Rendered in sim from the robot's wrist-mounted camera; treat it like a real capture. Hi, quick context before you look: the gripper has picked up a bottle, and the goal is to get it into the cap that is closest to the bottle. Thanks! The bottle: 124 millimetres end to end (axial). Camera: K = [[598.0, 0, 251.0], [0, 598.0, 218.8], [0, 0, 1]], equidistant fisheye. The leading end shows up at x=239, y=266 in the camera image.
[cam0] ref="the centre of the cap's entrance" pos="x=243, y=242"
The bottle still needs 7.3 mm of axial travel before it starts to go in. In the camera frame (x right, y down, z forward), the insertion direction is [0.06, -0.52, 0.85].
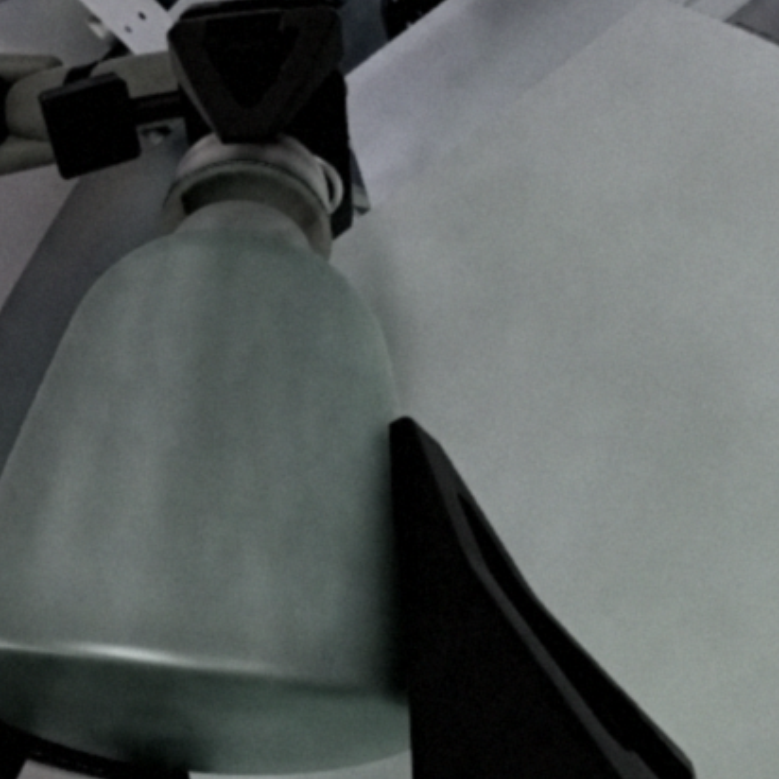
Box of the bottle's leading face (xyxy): [166, 200, 313, 324]
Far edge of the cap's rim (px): x=235, y=304
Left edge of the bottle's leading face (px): x=166, y=256
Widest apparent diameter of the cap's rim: 160 px
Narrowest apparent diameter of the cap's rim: 132 px
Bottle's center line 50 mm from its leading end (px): x=224, y=390
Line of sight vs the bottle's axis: 33°
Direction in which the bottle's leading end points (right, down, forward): [0.05, -0.47, 0.88]
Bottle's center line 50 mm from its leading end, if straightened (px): x=222, y=400
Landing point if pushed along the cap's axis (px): x=241, y=251
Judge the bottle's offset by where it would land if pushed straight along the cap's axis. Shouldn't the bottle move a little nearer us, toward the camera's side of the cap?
Yes
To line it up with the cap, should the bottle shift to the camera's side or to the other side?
the camera's side
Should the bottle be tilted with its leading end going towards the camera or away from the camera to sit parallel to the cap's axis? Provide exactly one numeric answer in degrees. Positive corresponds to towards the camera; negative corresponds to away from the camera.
3
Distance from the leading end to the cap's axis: 0.34 cm
